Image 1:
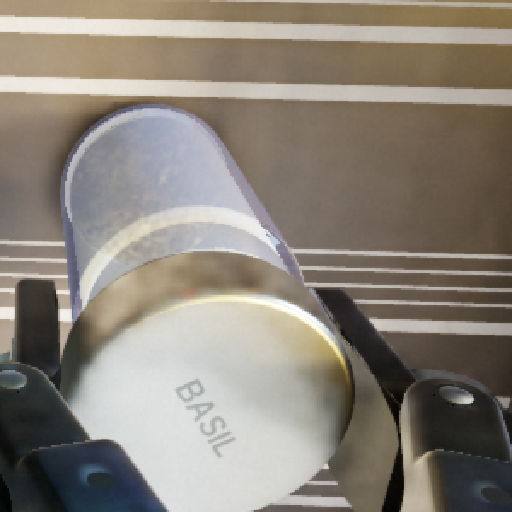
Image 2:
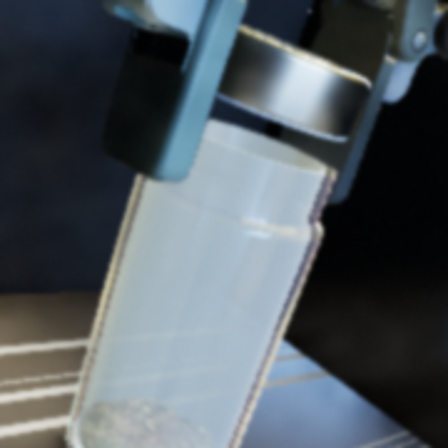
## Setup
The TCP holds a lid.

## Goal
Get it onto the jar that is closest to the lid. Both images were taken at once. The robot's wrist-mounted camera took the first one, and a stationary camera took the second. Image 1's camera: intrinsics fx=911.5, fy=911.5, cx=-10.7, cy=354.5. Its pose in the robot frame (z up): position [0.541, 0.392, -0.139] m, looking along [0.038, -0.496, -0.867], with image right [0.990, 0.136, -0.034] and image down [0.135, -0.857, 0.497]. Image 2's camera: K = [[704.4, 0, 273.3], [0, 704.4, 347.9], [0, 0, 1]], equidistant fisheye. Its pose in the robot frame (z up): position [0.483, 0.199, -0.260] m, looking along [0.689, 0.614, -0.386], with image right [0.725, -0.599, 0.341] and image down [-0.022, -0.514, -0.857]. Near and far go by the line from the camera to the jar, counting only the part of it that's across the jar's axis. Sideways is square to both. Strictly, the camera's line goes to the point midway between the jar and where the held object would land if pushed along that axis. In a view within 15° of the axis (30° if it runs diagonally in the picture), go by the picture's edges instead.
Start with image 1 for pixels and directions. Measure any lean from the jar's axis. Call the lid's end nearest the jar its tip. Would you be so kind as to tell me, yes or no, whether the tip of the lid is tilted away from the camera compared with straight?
No
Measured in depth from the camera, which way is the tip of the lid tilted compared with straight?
Toward the camera
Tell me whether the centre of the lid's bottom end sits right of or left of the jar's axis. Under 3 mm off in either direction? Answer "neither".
neither
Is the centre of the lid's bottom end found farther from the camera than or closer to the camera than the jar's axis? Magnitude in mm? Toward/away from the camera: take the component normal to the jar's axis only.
closer, 2.9 mm
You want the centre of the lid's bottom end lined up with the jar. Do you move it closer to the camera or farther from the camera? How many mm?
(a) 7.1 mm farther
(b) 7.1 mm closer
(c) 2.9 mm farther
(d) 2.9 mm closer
c
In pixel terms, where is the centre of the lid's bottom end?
[193, 368]
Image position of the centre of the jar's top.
[189, 320]
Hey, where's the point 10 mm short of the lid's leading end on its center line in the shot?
[204, 404]
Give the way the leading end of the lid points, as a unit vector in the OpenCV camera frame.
[0.02, -0.55, 0.83]
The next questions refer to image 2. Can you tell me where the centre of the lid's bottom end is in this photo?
[252, 98]
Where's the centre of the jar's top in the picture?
[234, 191]
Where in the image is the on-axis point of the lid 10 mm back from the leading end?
[270, 56]
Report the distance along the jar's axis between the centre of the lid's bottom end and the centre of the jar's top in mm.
21.3 mm
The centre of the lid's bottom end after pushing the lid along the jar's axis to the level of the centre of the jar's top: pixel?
[220, 187]
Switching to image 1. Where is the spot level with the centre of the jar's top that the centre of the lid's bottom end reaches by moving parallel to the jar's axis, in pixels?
[175, 310]
